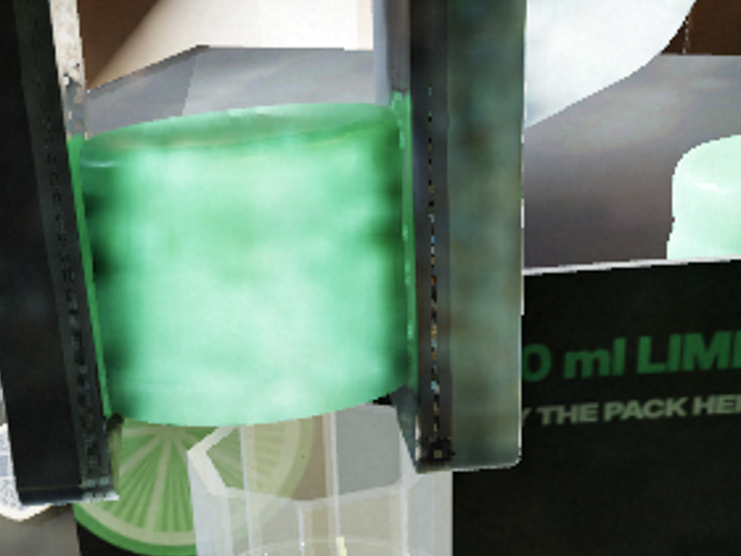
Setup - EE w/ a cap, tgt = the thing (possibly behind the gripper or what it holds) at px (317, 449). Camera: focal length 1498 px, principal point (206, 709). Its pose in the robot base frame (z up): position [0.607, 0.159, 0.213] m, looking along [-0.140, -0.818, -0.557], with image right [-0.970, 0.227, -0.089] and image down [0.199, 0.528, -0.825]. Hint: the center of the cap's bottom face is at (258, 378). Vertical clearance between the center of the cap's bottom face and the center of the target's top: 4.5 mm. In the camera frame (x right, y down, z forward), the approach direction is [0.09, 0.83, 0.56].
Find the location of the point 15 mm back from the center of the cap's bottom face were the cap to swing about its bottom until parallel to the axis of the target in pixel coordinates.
(243, 182)
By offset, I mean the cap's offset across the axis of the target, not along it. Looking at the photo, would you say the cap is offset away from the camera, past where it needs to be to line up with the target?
Yes
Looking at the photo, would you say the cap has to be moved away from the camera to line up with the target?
No
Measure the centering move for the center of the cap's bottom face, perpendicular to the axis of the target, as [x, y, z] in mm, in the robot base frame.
[-3.1, 4.9, 0.0]
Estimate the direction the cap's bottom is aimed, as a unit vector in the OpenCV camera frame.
[0.11, 0.89, 0.45]
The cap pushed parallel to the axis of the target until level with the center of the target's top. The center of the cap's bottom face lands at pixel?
(262, 432)
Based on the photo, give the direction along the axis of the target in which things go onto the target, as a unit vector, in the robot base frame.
[0.00, 0.00, -1.00]
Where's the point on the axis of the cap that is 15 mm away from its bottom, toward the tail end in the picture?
(239, 177)
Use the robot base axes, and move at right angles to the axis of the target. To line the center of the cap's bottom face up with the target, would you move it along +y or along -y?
+y
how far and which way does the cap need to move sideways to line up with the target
4.2 mm right
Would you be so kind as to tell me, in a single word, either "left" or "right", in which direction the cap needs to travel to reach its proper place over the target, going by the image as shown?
right
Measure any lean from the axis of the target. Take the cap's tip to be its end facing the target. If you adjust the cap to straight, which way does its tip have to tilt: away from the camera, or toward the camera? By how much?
Away from the camera, 7 degrees
